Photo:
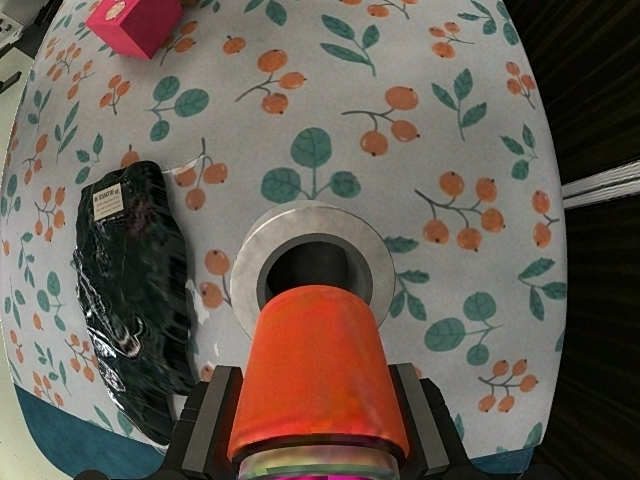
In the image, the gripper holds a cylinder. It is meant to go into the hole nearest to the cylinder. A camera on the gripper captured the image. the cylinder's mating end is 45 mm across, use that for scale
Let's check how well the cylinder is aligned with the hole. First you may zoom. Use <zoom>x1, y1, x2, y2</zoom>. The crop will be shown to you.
<zoom>200, 130, 550, 480</zoom>
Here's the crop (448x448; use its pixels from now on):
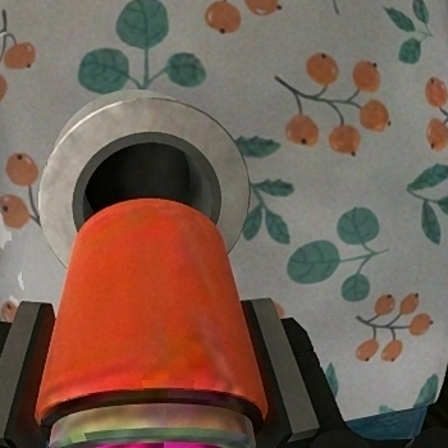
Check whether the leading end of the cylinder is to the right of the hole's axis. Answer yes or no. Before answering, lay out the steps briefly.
Leading end at [149, 260], hole at [148, 208]
Gap along the axis ≈ 32.0 mm
Pushed straight in, it lands at [135, 217]
Its miss has a component of 15.6 px to the left
Scale that way ≈ 2.77 px/mm
Offset = 15.6 / 2.77 = 5.6 mm
Answer: No
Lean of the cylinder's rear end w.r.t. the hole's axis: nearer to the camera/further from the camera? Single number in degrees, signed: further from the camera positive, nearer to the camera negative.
11
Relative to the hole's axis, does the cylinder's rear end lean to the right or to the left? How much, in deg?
Left, 12°
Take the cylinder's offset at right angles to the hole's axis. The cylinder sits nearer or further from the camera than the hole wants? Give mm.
Further, 1.6 mm.
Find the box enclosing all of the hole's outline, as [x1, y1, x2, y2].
[82, 142, 212, 265]
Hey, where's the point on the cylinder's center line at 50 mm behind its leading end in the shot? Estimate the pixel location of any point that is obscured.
[154, 428]
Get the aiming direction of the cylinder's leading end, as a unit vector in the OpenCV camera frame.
[-0.03, -0.43, 0.90]
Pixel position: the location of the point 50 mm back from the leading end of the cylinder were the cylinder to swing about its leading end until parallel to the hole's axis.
[194, 394]
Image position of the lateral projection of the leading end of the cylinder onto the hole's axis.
[166, 249]
